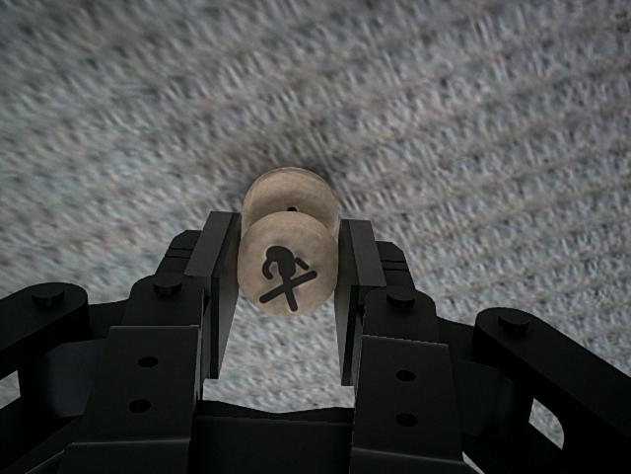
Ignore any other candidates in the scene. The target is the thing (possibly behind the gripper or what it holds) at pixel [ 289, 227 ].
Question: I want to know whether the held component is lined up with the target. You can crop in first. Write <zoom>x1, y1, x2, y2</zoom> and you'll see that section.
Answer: <zoom>200, 150, 370, 320</zoom>
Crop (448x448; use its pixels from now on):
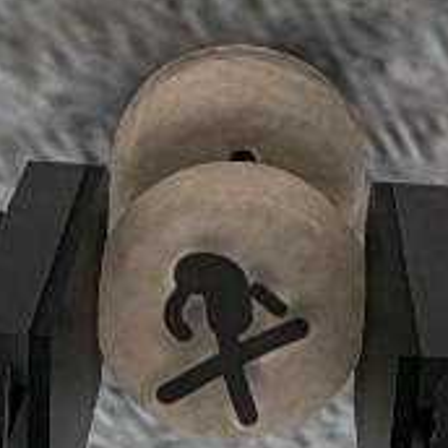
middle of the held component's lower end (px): (234, 276)
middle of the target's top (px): (236, 203)
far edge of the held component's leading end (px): (225, 391)
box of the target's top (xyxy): [115, 105, 356, 293]
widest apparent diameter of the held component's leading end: 257 px
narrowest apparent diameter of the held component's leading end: 234 px
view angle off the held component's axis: 24°
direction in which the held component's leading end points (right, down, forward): [-0.01, -0.38, 0.92]
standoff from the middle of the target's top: 10.3 mm
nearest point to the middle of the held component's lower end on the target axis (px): (230, 273)
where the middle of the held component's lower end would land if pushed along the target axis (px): (239, 206)
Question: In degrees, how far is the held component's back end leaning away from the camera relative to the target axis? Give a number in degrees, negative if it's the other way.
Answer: -18
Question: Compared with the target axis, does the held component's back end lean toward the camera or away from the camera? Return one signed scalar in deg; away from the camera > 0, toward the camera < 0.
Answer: -18
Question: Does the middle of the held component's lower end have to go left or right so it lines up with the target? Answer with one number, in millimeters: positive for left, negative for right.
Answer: 0.4
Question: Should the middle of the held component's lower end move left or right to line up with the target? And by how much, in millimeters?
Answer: left, 0.4 mm
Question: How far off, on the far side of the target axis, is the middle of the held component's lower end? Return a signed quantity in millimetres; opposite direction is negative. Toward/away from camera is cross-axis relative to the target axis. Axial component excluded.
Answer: 0.3
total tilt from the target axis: 18°
